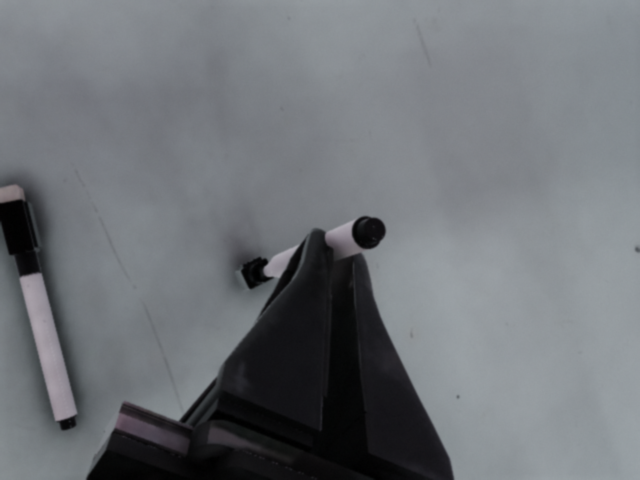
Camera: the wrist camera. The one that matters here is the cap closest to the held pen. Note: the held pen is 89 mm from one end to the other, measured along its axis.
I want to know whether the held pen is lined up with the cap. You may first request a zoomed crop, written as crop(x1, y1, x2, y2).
crop(190, 240, 290, 340)
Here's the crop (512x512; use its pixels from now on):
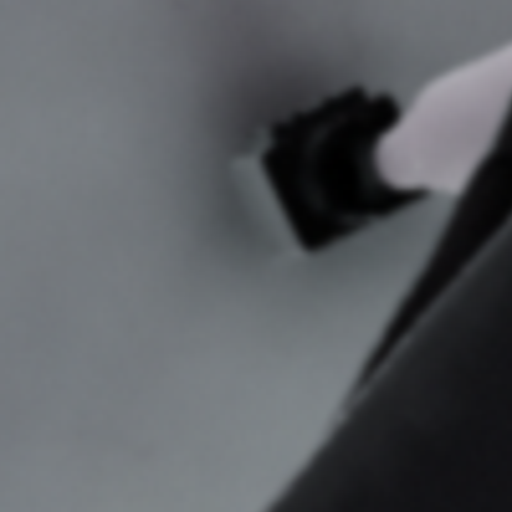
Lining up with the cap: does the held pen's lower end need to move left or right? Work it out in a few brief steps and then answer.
Leading end at [382, 166], cap at [367, 166]
Gap along the axis ≈ 26.5 mm
Pushed straight in, it lands at [330, 183]
Its miss has a component of 36.5 px left
Scale that way ≈ 11.22 px/mm
Offset = 36.5 / 11.22 = 3.3 mm
Final answer: Right
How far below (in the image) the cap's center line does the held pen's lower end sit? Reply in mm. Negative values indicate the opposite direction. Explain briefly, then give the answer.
Leading end at [382, 166], cap at [367, 166]
Gap along the axis ≈ 26.5 mm
Pushed straight in, it lands at [330, 183]
Its miss has a component of 17.5 px toward the bottom of the picture
Scale that way ≈ 11.31 px/mm
Offset = 17.5 / 11.31 = 1.5 mm
Final answer: 1.5
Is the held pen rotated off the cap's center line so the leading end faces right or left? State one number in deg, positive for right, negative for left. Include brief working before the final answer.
Leading end at [382, 166]
20 mm back along its center line: [473, 131]
If it were straight, that would be at [430, 151]
The difference has a component of 44.2 px right
At about 13.43 px/mm, that's 44.2 / 13.43 = 3.3 mm
Its tail end leans asin(3.3 / 20) = 9° that way, so its leading end points left
Final answer: -9
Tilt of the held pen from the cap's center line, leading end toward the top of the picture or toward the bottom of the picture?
Down
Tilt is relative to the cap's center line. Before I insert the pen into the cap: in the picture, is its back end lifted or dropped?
Lifted
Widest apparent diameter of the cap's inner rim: 84 px
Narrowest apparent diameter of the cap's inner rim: 81 px
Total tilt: 10°
